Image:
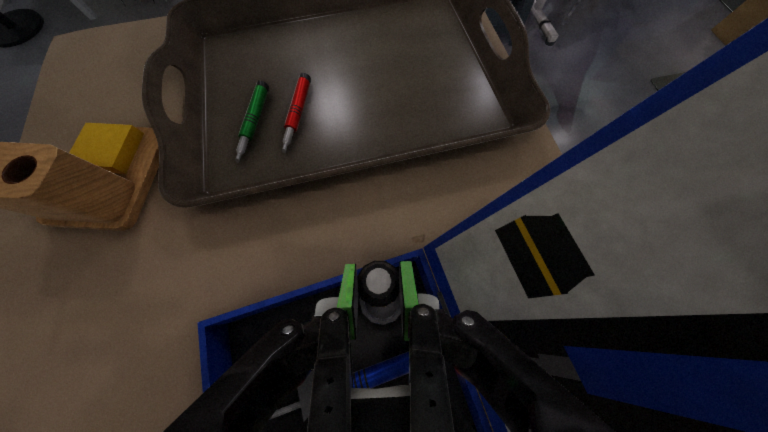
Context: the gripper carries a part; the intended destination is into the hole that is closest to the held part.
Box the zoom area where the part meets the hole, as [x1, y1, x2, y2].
[340, 230, 440, 330]
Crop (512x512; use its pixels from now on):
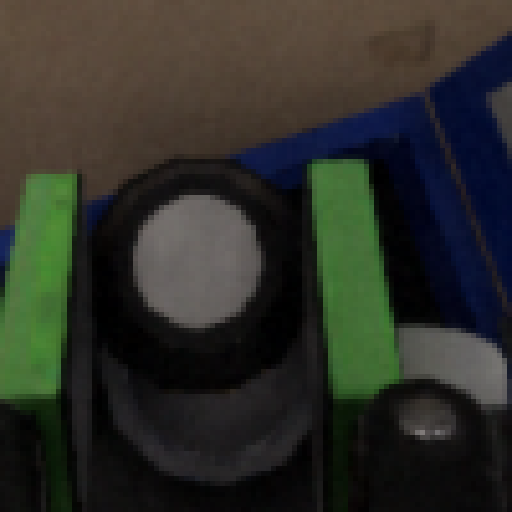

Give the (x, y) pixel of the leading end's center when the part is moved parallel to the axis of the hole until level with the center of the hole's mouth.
(208, 297)

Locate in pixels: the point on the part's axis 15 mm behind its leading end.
(199, 270)

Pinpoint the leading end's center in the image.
(201, 284)

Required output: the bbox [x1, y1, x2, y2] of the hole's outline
[121, 260, 309, 460]

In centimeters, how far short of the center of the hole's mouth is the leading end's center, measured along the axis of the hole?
Unclear from nearly end-on: probably 3 to 5.3 cm. A look from the side would settle it.

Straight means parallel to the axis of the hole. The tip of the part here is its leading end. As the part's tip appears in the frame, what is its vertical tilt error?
Tip tilted down

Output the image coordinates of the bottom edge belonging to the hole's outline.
(215, 461)

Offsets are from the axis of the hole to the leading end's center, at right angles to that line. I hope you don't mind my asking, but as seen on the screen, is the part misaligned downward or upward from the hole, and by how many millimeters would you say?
Upward, 10 mm

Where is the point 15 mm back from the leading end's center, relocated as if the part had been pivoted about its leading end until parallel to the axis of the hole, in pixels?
(198, 278)

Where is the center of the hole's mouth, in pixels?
(216, 358)

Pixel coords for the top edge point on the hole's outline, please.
(216, 259)

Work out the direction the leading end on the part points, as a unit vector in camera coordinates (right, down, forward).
[0.00, 0.38, 0.93]
